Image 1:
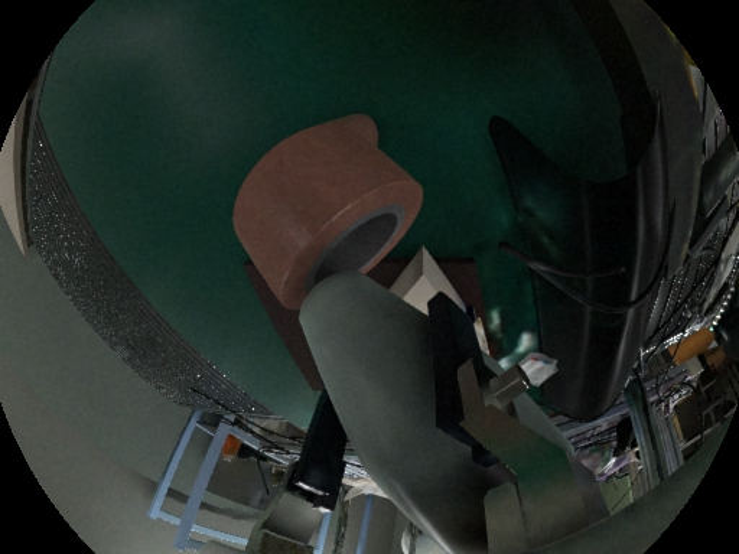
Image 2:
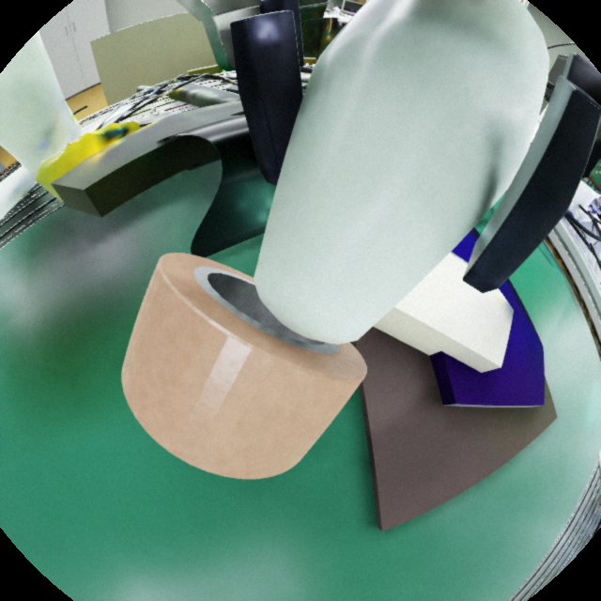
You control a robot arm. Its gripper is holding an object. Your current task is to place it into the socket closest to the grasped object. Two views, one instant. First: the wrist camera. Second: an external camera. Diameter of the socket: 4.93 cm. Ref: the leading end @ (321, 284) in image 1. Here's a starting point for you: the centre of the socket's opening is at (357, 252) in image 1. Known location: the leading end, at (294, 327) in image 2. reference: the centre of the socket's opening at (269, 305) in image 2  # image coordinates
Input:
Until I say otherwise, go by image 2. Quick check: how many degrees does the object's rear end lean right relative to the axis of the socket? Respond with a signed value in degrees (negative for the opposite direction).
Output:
0.5
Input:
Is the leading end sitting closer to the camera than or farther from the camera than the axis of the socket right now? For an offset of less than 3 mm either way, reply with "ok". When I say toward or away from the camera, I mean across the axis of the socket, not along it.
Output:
Closer
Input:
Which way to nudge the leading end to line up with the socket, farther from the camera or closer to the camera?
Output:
Farther
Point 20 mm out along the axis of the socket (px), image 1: (385, 284)
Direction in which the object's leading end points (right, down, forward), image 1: [-0.63, -0.75, 0.22]
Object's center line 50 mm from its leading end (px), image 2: (381, 180)
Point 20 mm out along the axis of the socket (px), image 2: (296, 257)
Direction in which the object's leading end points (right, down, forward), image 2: [-0.51, 0.85, 0.15]
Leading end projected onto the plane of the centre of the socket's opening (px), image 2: (289, 334)
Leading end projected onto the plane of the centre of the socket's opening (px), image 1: (318, 280)
